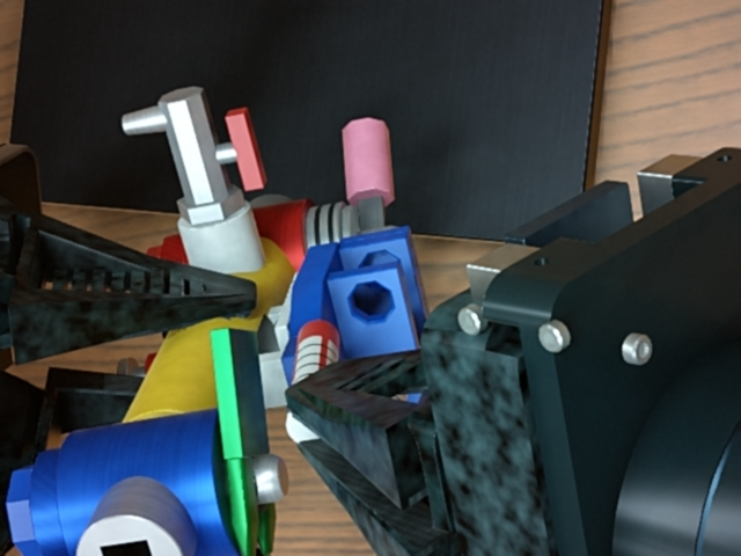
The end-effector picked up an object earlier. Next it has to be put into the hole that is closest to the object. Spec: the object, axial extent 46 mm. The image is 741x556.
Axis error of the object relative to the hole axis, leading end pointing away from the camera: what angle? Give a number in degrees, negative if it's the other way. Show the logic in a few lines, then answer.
If it were straight, the object would be seen about 25° from end-on
It's seen about 23° from end-on
Its back end leans 25 - 23 = 2° closer to the camera, so its leading end points farther from the camera
Final answer: 2

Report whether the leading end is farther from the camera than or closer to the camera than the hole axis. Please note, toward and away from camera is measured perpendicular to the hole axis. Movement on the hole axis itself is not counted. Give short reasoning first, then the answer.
Leading end at (319,334), hole at (371,302)
Gap along the axis ≈ 31.6 mm
Pushed straight in, it lands at (339,279)
Its miss has a component of 11.5 px closer to the camera
Scale that way ≈ 3.91 px/mm
Offset = 11.5 / 3.91 = 2.9 mm
Final answer: closer

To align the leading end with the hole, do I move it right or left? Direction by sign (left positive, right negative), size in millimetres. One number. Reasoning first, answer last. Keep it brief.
Leading end at (319,334), hole at (371,302)
Gap along the axis ≈ 31.6 mm
Pushed straight in, it lands at (339,279)
Its miss has a component of 38.0 px left
Scale that way ≈ 4.27 px/mm
Offset = 38.0 / 4.27 = 8.9 mm
Final answer: -8.9

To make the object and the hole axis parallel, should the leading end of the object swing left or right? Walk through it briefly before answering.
Leading end at (319,334)
10 mm back along its center line: (317,352)
If it were straight, that would be at (312,352)
The difference has a component of 4.4 px right
At about 4.72 px/mm, that's 4.4 / 4.72 = 0.9 mm
Its back end leans asin(0.9 / 10) = 5° that way, so its leading end points left
Final answer: right
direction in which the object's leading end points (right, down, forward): [0.01, -0.35, 0.94]
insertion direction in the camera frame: [0.12, -0.37, 0.92]
